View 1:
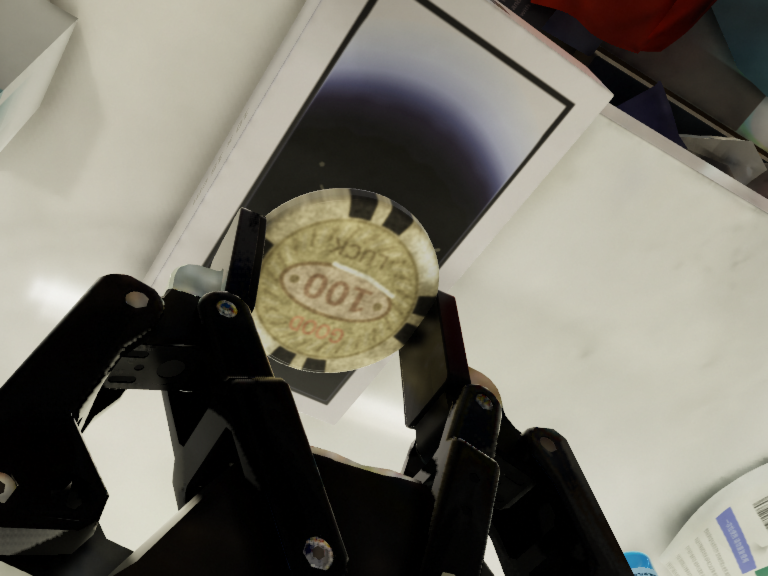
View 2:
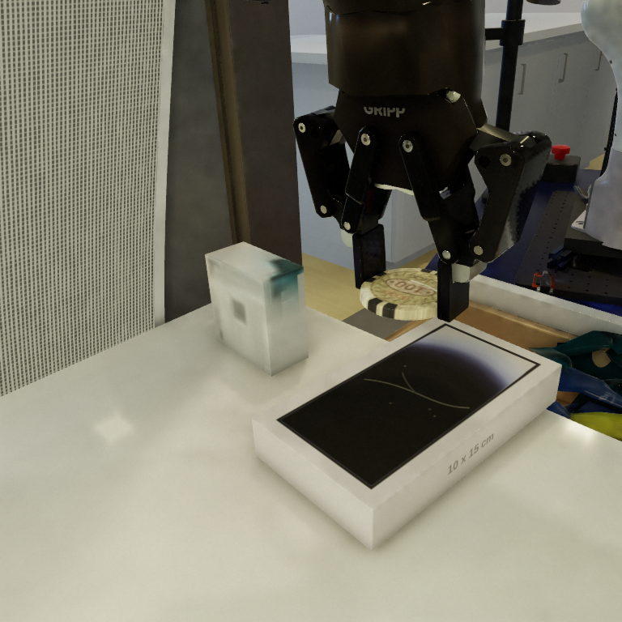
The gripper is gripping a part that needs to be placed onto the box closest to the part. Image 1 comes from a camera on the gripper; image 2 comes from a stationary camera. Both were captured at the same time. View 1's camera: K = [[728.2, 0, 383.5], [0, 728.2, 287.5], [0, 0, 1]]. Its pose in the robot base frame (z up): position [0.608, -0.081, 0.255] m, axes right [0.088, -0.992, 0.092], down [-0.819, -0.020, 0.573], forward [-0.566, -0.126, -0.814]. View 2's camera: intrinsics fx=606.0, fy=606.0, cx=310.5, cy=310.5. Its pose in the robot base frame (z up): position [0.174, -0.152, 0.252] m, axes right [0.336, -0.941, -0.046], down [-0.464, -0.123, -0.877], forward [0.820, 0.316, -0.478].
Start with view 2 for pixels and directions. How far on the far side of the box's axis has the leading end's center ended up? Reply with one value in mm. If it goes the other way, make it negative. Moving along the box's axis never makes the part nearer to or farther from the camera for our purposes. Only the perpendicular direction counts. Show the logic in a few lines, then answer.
View 2: leading end at (408, 297), box at (413, 389)
View 1: leading end at (334, 280), box at (349, 227)
Let g be the gap along the axis, d the offset away from view 2's camera, and s the offset to the right in view 2
s ≈ -5.1 mm
In view 2 it looks 53.9 mm out along the axis: 0.81 g + 0.59 d = 53.9
In view 1 it looks 14.5 mm out along the axis: 0.51 g - 0.86 d - 0.02 s = 14.5
Solving: g = 55.0 mm, d = 15.9 mm
Answer: 15.9
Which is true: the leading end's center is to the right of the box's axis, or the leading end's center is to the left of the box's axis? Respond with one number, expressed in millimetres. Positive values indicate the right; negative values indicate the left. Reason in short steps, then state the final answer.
Leading end at (408, 297), box at (413, 389)
Gap along the axis ≈ 55.3 mm
Pushed straight on, it lands at (406, 374)
Its miss has a component of 8.3 px to the left
Scale that way ≈ 1.62 px/mm
Offset = 8.3 / 1.62 = 5.1 mm
Answer: -5.1
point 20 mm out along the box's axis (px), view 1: (352, 257)
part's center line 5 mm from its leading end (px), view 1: (335, 290)
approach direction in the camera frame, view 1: [-0.09, -0.57, 0.81]
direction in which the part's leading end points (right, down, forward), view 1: [-0.10, -0.56, 0.82]
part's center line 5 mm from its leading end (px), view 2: (409, 290)
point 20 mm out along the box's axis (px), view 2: (415, 362)
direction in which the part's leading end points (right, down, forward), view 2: [0.04, 0.88, 0.46]
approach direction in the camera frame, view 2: [0.05, 0.88, 0.48]
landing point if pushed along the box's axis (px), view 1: (328, 189)
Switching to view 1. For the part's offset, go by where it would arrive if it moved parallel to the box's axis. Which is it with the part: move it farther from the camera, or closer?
Move it farther from the camera, 15.4 mm.
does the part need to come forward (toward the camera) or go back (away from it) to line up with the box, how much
back, 15.4 mm
